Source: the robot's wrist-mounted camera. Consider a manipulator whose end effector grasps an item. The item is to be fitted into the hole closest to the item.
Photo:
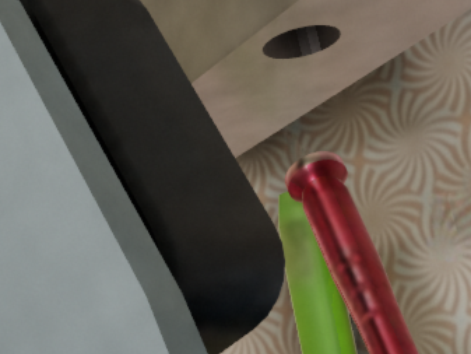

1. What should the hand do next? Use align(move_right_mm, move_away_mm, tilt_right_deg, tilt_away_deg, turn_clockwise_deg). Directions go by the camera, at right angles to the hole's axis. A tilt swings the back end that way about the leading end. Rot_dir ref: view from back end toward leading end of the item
align(4.2, 1.7, -8, 25, 0)
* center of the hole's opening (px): (301, 42)
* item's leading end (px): (312, 170)
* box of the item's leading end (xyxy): [283, 147, 342, 191]
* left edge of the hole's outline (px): (262, 51)
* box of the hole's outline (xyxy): [262, 25, 340, 58]
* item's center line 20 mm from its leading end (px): (343, 239)
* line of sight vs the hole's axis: 69 deg
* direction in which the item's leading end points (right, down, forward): [-0.31, -0.70, 0.65]
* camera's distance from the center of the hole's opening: 24.3 cm
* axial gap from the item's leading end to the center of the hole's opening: 29.9 mm
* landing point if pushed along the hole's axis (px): (283, 44)
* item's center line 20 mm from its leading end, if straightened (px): (334, 259)
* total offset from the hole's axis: 4.5 mm
